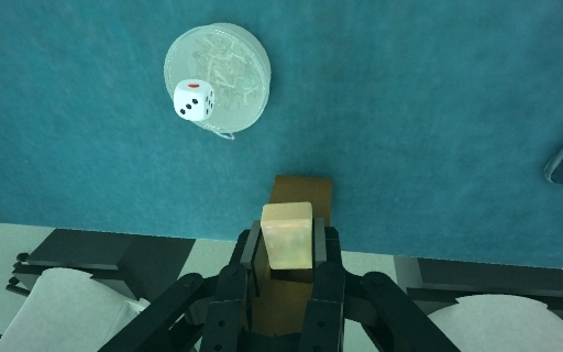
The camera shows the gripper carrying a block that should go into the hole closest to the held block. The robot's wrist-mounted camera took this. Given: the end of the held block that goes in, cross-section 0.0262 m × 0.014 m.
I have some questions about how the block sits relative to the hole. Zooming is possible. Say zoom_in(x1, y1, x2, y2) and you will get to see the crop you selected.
zoom_in(220, 150, 370, 300)
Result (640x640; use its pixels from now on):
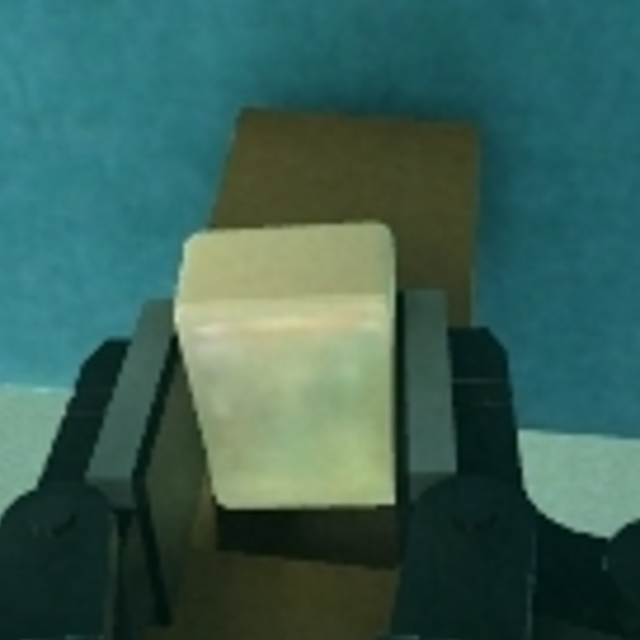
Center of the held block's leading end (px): (311, 470)
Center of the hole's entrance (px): (300, 508)
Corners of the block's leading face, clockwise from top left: (227, 431), (400, 429), (401, 512), (218, 512)
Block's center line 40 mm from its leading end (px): (280, 278)
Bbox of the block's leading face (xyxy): [218, 429, 401, 512]
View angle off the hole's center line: 36°
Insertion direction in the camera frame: [0.02, 0.79, 0.61]
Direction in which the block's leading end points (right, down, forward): [0.12, 0.76, 0.63]
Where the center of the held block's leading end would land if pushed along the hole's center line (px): (311, 480)
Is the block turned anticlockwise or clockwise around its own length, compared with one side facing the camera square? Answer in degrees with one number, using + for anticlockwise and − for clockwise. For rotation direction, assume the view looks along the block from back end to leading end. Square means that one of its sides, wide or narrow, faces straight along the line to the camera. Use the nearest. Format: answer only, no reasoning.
-10
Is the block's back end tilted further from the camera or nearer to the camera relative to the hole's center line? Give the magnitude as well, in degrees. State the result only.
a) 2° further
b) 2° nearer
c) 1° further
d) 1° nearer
b
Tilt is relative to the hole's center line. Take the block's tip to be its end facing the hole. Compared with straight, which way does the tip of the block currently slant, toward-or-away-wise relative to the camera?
Away from the camera
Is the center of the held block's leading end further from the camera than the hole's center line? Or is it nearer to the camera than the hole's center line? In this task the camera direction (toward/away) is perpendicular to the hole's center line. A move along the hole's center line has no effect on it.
Further
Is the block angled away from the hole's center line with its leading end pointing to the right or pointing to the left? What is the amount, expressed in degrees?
Right, 5°
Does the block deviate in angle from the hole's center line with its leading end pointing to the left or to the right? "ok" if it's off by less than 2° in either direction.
Right
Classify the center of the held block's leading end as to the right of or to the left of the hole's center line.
Right
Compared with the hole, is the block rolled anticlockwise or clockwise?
Anticlockwise
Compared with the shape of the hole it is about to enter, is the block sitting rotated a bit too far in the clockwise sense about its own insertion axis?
No
